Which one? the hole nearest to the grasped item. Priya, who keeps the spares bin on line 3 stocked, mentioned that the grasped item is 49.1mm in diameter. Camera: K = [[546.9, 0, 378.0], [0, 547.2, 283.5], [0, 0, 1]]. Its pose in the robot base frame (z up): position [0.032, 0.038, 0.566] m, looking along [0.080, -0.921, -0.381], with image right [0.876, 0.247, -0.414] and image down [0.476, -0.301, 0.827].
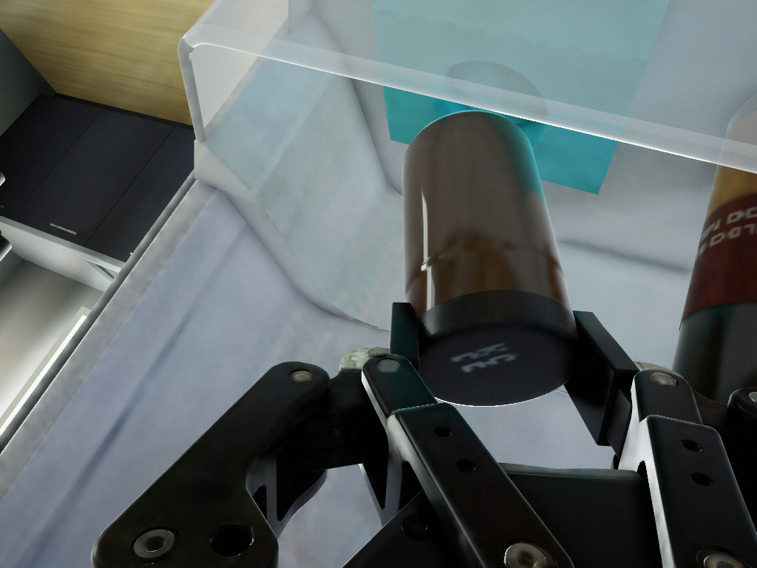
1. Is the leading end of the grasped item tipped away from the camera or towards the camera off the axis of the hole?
Away
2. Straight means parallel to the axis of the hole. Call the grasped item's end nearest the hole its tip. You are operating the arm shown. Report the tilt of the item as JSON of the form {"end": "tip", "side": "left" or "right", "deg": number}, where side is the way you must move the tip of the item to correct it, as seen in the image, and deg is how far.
{"end": "tip", "side": "right", "deg": 21}
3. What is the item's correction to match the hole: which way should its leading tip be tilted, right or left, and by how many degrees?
Right, 21 degrees
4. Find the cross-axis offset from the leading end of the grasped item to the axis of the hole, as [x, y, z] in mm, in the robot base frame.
[0.4, -4.5, 0.0]
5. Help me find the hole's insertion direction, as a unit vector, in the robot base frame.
[0.00, 0.00, -1.00]
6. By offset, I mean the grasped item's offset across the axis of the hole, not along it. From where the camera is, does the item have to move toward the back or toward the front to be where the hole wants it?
back
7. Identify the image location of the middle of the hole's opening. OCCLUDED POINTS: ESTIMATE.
(488, 111)
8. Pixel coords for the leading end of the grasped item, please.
(465, 159)
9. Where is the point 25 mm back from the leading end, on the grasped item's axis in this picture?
(471, 204)
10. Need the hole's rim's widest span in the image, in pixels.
121 px
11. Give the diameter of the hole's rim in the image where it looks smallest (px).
88 px
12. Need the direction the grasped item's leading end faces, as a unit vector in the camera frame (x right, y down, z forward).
[0.01, -0.78, 0.62]
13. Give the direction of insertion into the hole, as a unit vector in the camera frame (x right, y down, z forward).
[0.41, -0.83, 0.38]
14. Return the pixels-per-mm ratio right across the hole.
2.4
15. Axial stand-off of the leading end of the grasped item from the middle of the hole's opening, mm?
31 mm
